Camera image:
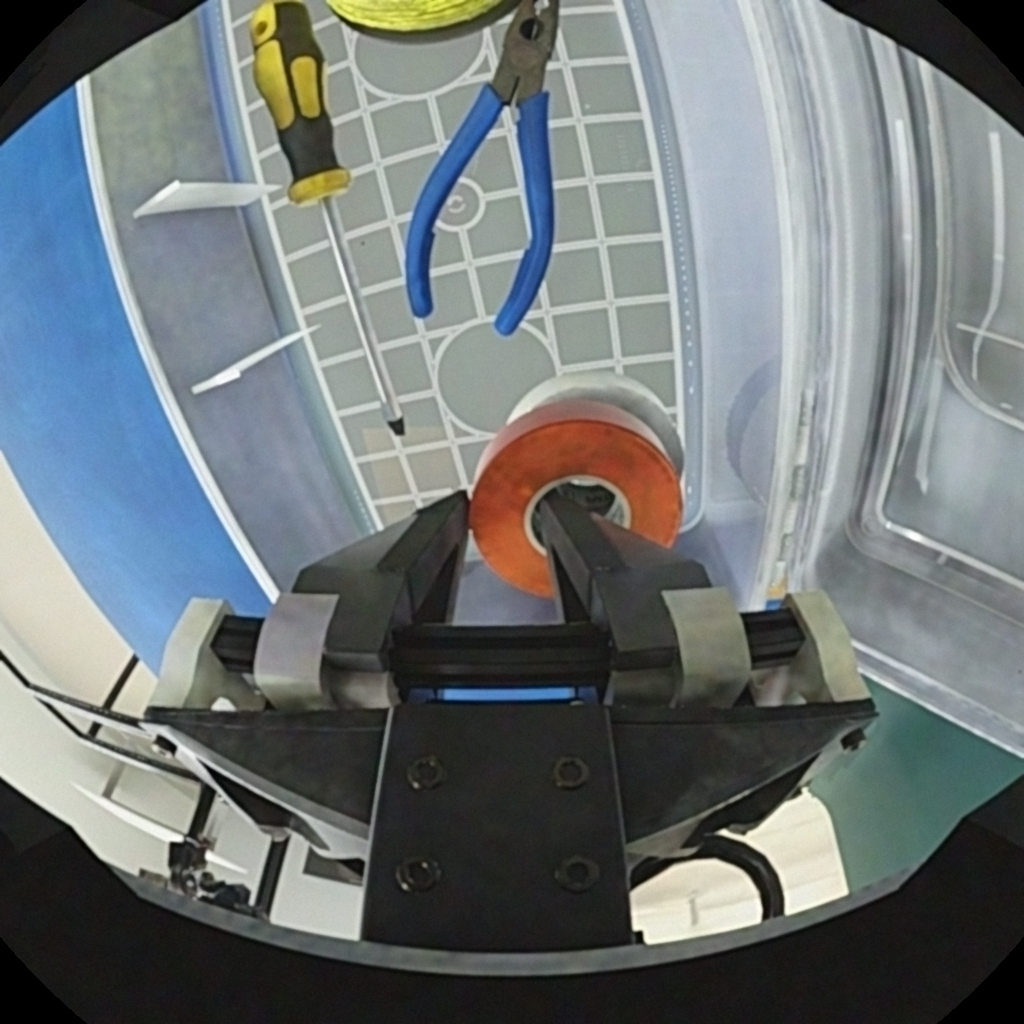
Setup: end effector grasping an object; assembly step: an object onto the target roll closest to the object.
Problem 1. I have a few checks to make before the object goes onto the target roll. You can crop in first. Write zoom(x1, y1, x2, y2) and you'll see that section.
zoom(400, 270, 790, 660)
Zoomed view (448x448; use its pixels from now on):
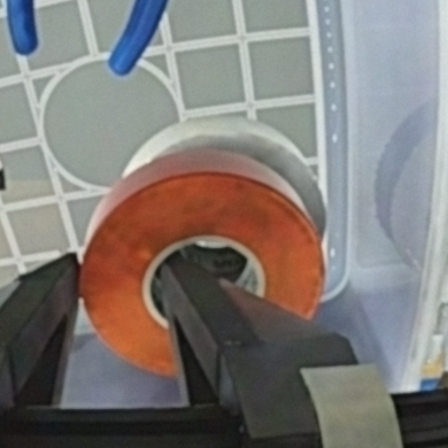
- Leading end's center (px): (199, 256)
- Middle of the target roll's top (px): (222, 233)
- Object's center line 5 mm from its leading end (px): (201, 264)
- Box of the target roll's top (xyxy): [113, 132, 328, 317]
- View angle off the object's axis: 32°
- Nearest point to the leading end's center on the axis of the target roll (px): (226, 251)
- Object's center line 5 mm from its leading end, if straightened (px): (200, 265)
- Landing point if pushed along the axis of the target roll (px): (197, 238)

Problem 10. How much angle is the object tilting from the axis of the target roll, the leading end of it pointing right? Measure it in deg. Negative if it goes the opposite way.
-1
